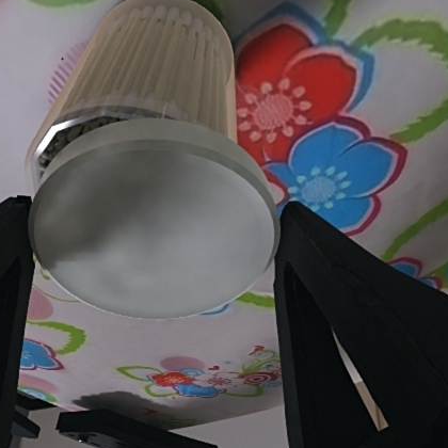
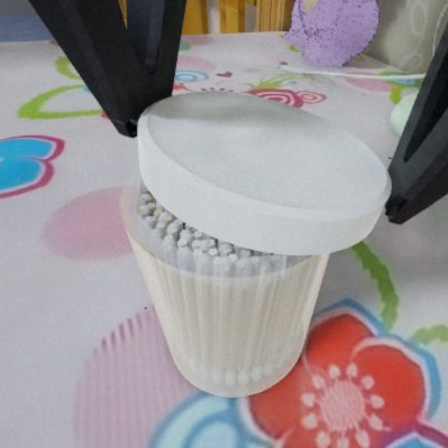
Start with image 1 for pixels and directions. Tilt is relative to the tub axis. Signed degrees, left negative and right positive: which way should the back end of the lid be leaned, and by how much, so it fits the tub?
-6°
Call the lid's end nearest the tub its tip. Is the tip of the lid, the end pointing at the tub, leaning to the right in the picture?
No
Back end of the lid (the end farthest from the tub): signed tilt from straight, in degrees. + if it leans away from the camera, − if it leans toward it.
-8°
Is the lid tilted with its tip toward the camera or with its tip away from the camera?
It's tilted 8° with its tip away from the camera.
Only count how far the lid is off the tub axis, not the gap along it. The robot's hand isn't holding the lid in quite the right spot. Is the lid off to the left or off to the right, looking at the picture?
It's off to the right.
